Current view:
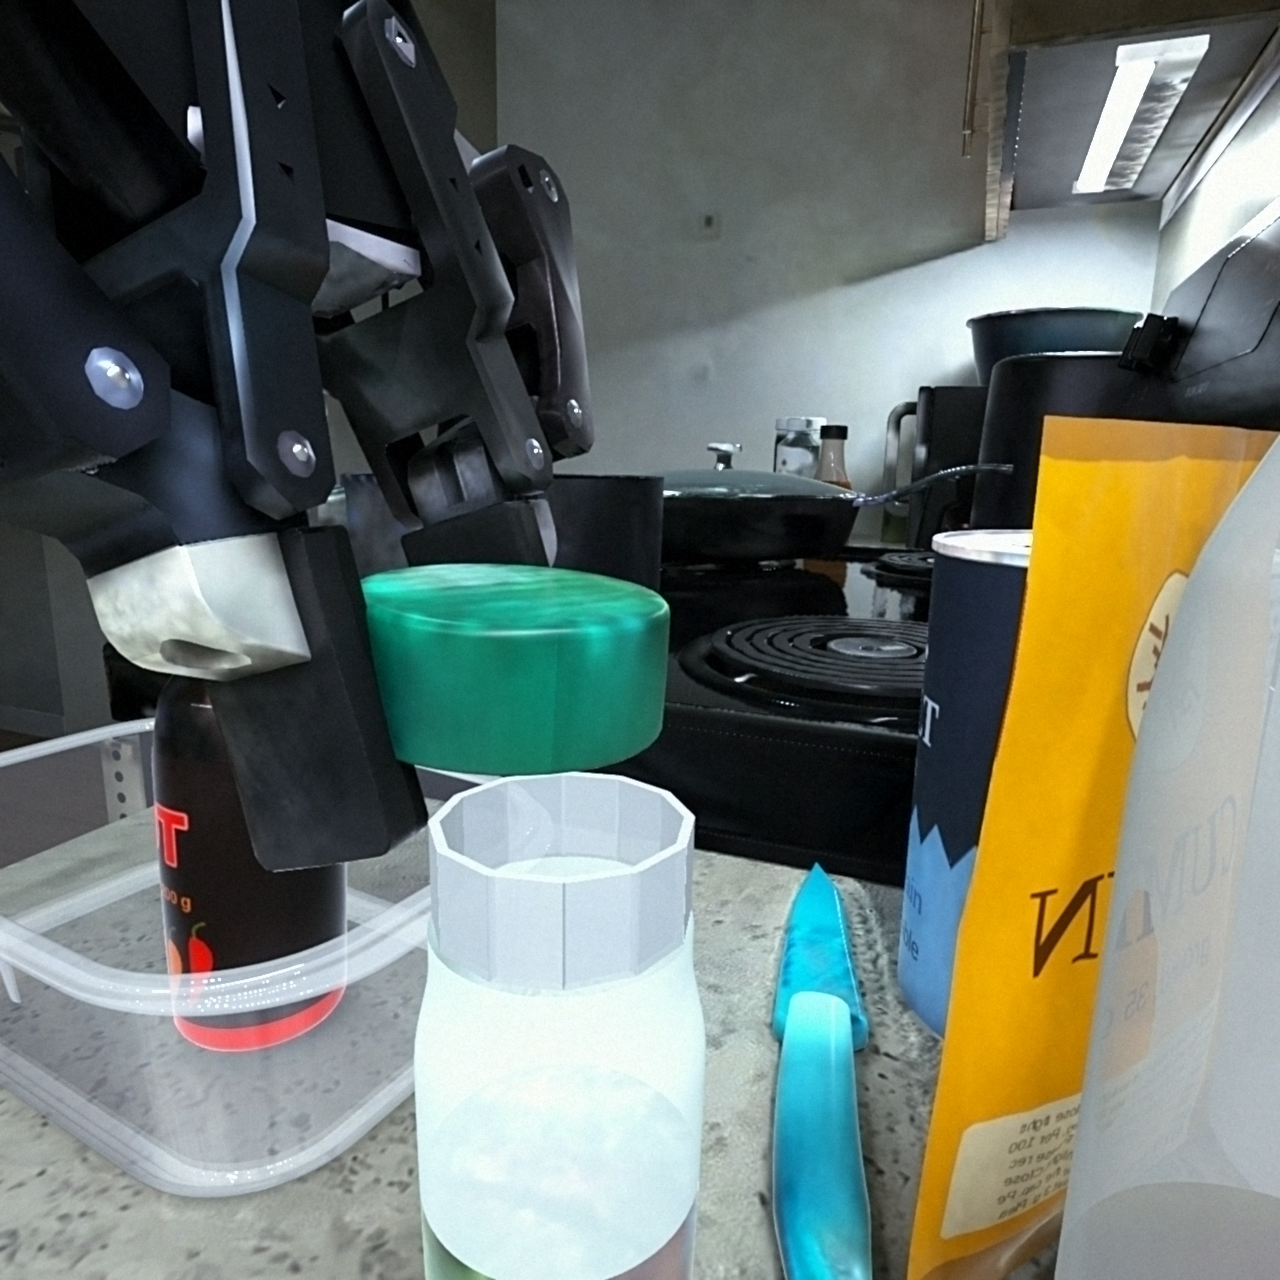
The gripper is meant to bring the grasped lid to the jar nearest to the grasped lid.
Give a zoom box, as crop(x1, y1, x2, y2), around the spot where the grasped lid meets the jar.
crop(150, 360, 800, 1010)
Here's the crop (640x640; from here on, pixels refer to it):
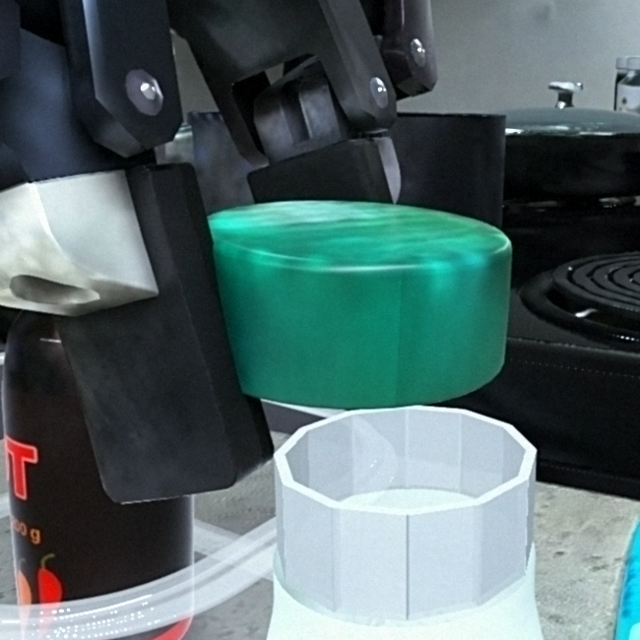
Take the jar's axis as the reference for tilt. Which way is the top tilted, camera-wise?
Toward the camera.
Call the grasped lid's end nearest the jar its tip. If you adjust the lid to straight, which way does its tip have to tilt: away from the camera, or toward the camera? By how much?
Toward the camera, 2 degrees
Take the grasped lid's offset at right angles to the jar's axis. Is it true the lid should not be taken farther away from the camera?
Yes
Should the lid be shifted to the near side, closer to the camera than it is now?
Yes
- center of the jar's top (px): (407, 451)
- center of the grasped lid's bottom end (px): (352, 351)
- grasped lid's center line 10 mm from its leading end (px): (355, 281)
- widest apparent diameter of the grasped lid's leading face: 311 px
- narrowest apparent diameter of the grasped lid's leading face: 101 px
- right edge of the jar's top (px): (534, 448)
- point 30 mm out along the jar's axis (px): (407, 239)
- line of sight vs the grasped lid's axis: 71 deg
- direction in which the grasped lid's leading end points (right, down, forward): [-0.08, 0.97, 0.23]
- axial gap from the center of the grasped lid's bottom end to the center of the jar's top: 13.9 mm
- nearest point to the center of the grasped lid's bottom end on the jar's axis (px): (407, 356)
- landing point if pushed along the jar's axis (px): (353, 446)
